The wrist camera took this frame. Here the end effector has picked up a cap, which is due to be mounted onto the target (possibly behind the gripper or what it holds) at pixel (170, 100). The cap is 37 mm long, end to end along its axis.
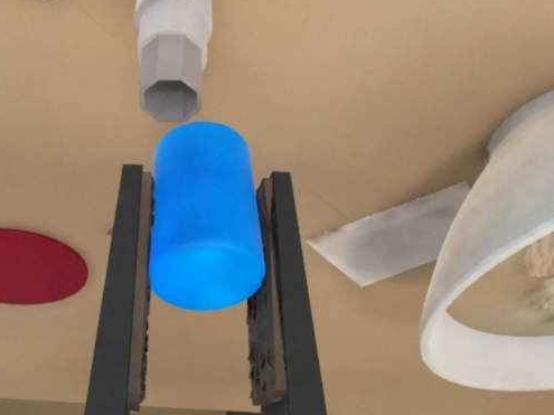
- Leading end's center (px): [202, 158]
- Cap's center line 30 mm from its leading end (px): [206, 252]
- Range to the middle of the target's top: 16.0 cm
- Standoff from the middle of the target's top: 26 mm
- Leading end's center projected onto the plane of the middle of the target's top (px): [201, 90]
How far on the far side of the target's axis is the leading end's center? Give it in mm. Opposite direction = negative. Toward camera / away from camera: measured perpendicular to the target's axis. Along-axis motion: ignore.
-4
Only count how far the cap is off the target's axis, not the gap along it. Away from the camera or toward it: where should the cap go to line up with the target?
Away from it
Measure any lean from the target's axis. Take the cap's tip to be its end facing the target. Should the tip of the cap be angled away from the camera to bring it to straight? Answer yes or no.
no
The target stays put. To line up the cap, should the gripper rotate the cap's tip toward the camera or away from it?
Rotate the tip 6° toward the camera.
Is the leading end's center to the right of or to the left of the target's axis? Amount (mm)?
Right, 9 mm
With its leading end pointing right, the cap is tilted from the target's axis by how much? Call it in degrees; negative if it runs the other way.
-1
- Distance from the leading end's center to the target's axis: 9 mm
